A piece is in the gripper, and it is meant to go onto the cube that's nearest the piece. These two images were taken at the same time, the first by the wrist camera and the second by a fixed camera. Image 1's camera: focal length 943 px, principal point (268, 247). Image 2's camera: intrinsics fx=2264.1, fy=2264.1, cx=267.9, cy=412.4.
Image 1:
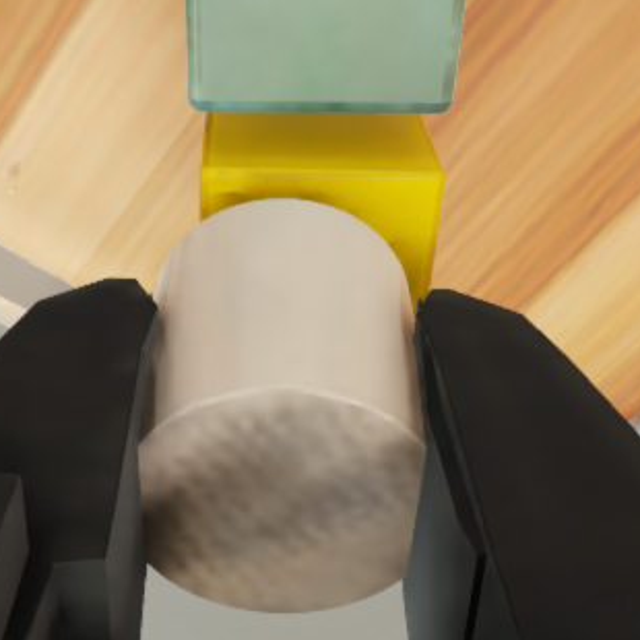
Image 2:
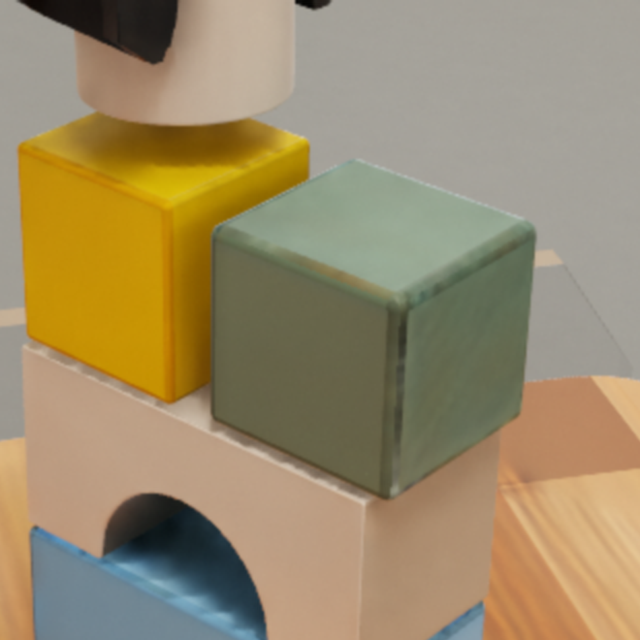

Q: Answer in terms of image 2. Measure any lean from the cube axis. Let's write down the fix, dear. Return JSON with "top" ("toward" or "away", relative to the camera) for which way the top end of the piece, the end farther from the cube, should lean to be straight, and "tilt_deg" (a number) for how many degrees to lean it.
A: {"top": "toward", "tilt_deg": 3}
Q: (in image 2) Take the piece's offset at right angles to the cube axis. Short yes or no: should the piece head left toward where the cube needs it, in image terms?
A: Yes
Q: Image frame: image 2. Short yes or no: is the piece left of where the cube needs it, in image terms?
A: No
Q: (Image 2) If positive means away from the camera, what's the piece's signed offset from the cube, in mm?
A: +3 mm
